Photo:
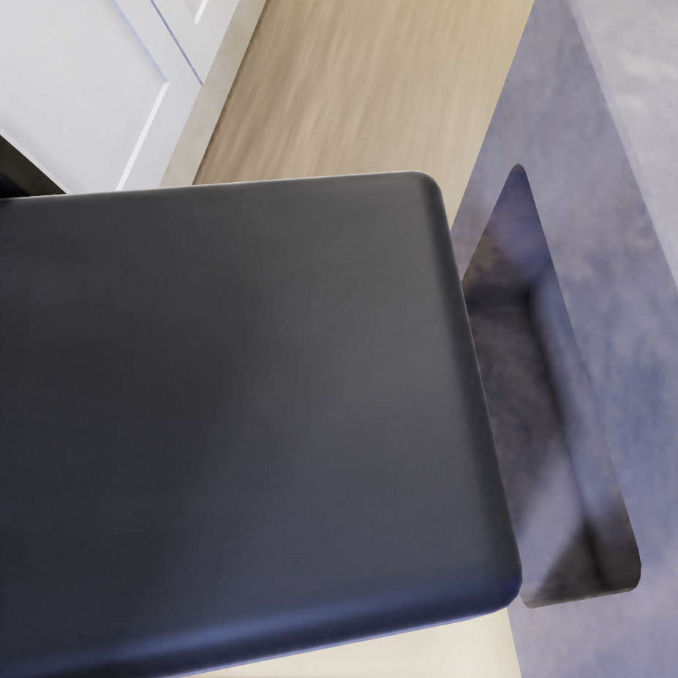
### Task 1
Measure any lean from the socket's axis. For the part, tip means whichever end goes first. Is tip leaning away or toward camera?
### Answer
toward
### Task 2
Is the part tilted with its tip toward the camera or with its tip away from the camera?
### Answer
It's tilted 10° with its tip toward the camera.
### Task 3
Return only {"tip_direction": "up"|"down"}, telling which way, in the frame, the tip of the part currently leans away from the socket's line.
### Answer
{"tip_direction": "up"}
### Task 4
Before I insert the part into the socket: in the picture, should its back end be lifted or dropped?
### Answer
Lifted
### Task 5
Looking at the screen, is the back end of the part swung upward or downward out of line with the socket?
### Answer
downward
